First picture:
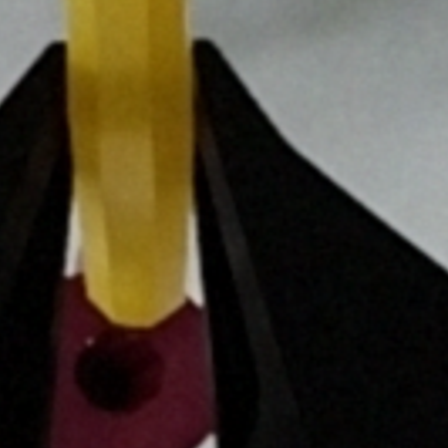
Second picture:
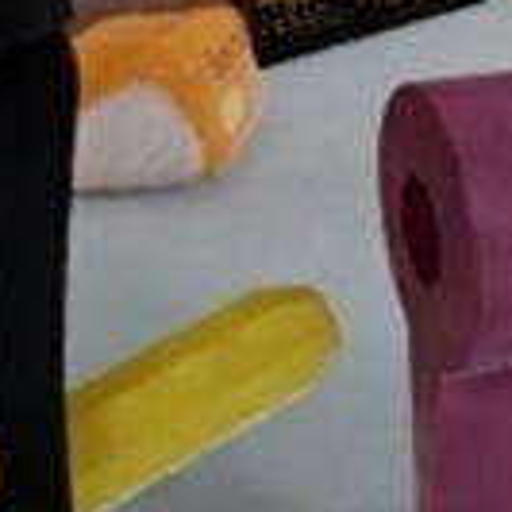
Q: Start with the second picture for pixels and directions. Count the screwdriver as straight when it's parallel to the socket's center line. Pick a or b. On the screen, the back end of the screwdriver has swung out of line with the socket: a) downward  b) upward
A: a
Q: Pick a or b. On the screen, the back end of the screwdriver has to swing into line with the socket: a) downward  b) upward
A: b
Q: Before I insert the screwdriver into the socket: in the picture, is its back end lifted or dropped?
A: Dropped
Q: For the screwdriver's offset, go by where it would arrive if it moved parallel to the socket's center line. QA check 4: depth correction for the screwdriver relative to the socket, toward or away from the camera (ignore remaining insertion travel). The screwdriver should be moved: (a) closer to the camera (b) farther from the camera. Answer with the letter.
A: a
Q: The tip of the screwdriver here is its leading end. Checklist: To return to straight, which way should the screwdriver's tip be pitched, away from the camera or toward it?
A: The tip should be pitched 8° toward the camera.
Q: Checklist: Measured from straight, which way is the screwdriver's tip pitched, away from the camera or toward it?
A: The tip is pitched 8° away from the camera.
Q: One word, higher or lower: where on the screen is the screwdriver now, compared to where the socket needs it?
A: lower
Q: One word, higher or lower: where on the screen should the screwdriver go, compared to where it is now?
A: higher
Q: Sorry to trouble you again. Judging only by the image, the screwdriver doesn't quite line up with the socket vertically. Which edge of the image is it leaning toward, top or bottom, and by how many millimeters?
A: Bottom, 11.0 mm
